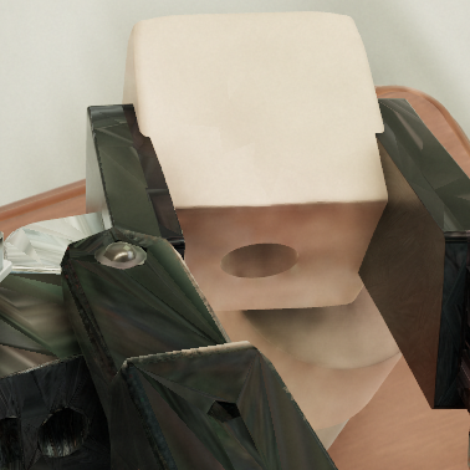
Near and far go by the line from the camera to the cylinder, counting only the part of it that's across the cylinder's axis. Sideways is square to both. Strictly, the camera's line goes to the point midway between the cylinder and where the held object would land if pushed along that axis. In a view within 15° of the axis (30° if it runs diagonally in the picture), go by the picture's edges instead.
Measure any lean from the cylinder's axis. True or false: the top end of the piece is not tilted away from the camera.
False

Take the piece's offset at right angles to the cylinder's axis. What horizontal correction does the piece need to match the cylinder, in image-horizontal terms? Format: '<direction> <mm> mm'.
right 14 mm
